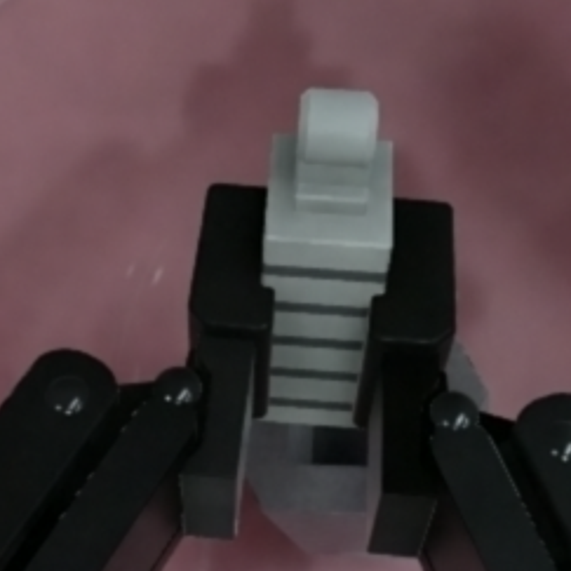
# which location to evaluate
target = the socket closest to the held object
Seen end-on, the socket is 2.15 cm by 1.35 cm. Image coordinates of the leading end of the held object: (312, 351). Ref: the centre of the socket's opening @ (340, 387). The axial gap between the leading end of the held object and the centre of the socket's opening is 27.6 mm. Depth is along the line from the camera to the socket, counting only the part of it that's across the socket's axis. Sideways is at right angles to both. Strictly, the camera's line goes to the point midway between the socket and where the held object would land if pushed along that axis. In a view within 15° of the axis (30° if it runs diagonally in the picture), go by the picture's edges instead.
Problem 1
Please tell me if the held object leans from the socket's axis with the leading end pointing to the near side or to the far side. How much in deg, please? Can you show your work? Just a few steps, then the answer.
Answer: Leading end at (312, 351)
30 mm back along its center line: (331, 172)
If it were straight, that would be at (270, 262)
The difference has a component of 65.4 px to the far side
At about 9.75 px/mm, that's 65.4 / 9.75 = 6.7 mm
Its back end leans asin(6.7 / 30) = 13° that way, so its leading end points to the near side
=> near side, 13°

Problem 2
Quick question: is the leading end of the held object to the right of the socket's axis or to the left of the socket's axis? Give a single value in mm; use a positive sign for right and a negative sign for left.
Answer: -1.4

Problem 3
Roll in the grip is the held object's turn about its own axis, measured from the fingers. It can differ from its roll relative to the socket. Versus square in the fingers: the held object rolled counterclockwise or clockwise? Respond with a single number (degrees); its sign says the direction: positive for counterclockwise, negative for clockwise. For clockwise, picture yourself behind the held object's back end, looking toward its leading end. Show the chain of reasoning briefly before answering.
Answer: Across its leading end, its midline runs from (260, 347) to (364, 355)
Square in the fingers, that would run from (260, 346) to (364, 355)
So it's rolled about 1° counterclockwise
=> 1

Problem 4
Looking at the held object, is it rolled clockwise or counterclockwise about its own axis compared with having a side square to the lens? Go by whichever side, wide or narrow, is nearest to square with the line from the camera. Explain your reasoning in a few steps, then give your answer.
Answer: Across its leading end, its midline runs from (260, 347) to (364, 355)
Square to the camera, that would run from (260, 345) to (364, 357)
So it's rolled about 3° counterclockwise
=> counterclockwise

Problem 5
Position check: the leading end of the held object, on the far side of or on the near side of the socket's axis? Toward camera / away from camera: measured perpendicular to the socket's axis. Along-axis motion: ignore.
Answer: near side

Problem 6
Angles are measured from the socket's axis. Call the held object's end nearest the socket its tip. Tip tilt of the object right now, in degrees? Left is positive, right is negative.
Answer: +17°
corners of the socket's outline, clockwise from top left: (296, 311), (393, 312), (387, 467), (286, 463)
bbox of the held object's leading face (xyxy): [254, 279, 366, 429]
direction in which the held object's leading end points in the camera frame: [-0.02, 0.61, 0.80]
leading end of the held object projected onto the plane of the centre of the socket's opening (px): (338, 407)
